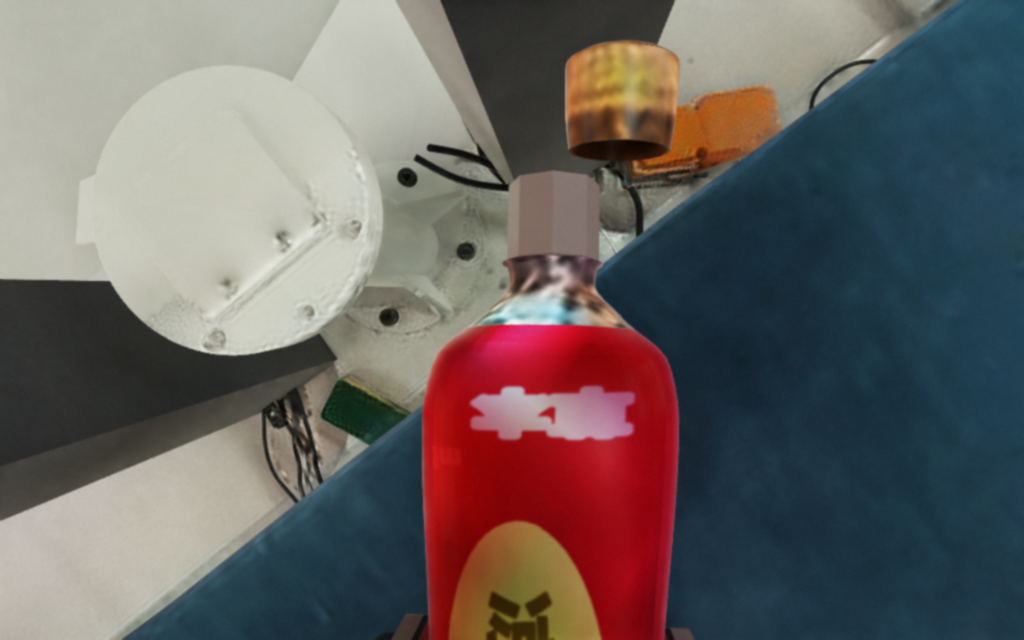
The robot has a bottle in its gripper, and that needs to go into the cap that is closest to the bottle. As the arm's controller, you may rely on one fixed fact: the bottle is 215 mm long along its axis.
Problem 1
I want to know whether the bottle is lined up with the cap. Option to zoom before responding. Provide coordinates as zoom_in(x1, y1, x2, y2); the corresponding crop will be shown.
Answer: zoom_in(360, 10, 810, 460)
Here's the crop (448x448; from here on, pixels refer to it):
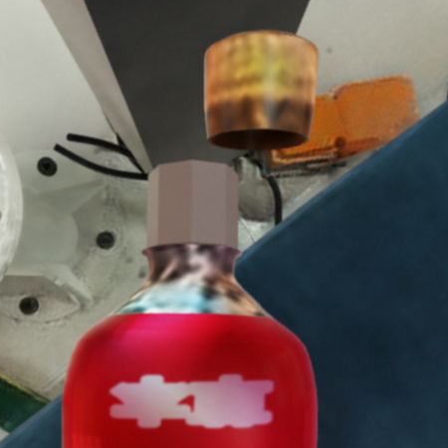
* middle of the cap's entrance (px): (257, 140)
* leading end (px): (193, 174)
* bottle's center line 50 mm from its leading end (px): (189, 355)
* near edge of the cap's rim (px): (260, 129)
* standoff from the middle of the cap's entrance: 10 mm
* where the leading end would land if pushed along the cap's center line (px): (194, 138)

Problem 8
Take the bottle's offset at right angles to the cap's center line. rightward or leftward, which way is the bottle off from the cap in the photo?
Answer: leftward

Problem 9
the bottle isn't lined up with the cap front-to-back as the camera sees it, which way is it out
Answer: forward, toward the camera

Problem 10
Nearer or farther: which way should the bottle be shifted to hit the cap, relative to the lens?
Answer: Farther

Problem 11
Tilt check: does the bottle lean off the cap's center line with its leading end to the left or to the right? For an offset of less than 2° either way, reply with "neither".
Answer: neither

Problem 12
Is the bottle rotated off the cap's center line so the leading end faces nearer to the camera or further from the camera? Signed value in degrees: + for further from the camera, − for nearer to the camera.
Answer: 8

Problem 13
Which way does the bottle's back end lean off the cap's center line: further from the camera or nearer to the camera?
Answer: nearer
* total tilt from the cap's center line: 9°
